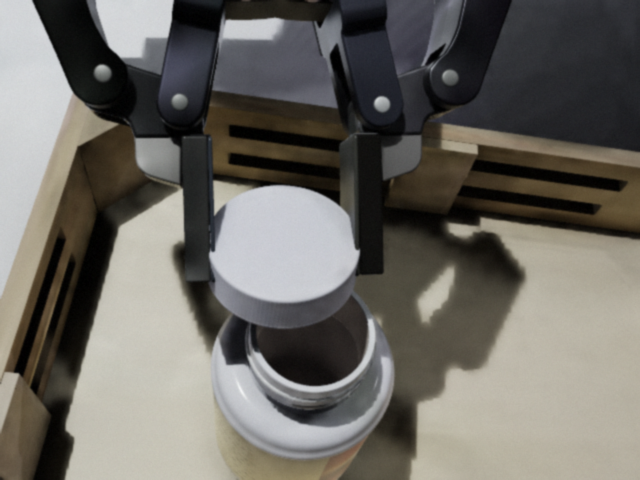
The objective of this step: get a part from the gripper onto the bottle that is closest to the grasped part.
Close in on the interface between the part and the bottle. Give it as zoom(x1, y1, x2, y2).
zoom(30, 100, 410, 480)
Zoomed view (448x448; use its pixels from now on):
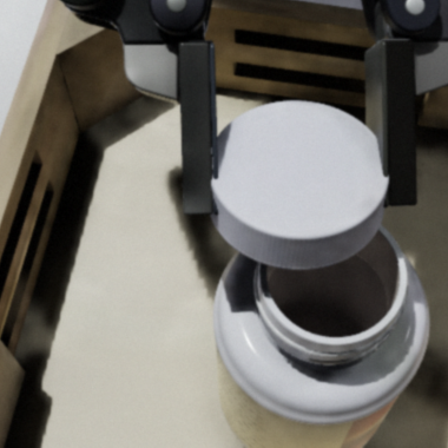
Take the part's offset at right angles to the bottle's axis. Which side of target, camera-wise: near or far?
Far.
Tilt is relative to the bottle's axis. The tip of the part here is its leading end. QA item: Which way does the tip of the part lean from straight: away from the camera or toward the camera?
The tip leans 10.3° toward the camera.
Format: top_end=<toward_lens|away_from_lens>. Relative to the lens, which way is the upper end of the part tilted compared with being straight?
top_end=away_from_lens
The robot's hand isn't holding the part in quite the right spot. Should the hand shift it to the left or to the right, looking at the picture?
It should shift it to the right.
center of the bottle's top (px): (333, 272)
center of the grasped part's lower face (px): (297, 196)
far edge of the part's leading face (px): (312, 133)
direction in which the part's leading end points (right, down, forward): [-0.09, 0.65, 0.75]
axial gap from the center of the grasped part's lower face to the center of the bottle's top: 12 mm
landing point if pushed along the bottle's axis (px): (293, 219)
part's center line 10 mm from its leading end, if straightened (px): (300, 174)
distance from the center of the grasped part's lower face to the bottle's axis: 16 mm
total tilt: 10.7 deg
